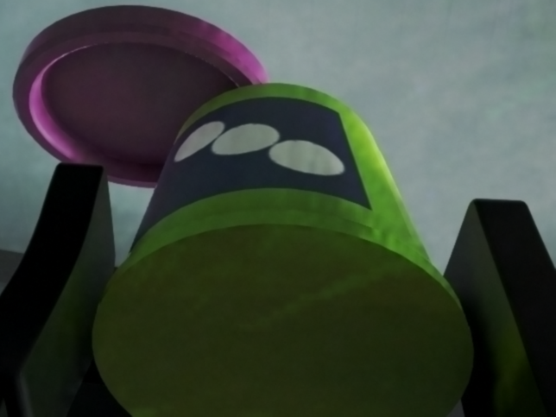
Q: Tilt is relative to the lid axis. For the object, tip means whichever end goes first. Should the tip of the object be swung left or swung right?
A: It should be swung left.
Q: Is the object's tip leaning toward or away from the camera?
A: It's leaning away from the camera.
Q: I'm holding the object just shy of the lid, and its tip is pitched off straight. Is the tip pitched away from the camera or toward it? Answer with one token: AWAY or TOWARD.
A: AWAY
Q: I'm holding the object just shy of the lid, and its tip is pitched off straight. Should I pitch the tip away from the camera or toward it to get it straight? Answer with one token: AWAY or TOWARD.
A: TOWARD
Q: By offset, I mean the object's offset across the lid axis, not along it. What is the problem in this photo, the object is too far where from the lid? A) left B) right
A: B
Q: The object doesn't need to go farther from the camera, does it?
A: Yes, it does.
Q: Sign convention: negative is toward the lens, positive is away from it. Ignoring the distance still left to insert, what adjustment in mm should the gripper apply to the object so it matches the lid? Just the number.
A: 2.9
